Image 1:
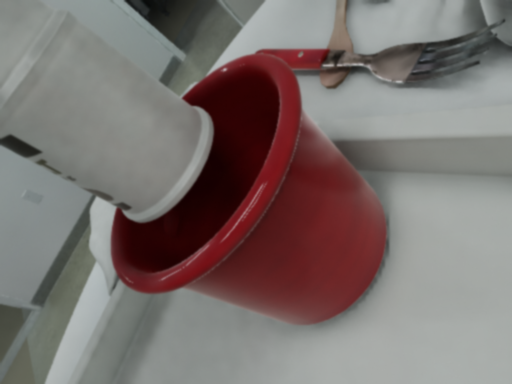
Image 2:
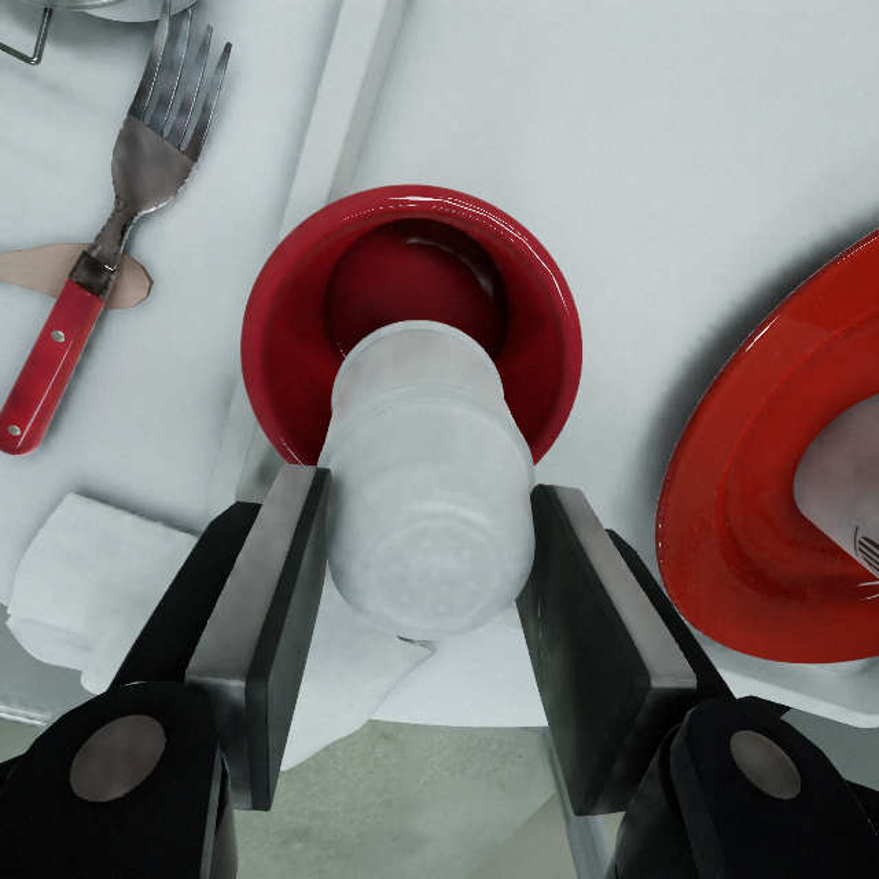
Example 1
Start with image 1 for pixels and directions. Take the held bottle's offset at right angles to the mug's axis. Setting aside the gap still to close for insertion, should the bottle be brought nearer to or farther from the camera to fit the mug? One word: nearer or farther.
nearer
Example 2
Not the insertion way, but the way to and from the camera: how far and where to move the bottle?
5.0 mm closer to the camera
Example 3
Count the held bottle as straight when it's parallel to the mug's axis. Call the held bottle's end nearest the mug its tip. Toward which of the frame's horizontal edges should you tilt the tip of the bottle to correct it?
Toward the top edge
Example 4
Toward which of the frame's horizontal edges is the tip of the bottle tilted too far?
Toward the bottom edge
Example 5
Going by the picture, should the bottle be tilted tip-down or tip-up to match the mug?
tip-up
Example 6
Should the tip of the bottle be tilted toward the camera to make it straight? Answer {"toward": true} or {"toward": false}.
{"toward": true}
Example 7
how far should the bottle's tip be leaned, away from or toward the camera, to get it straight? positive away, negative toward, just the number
-3.6°
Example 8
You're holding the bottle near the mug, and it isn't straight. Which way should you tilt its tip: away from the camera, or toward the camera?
toward
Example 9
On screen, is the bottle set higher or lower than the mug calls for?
lower
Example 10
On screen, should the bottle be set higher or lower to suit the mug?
higher
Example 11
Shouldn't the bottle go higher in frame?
Yes
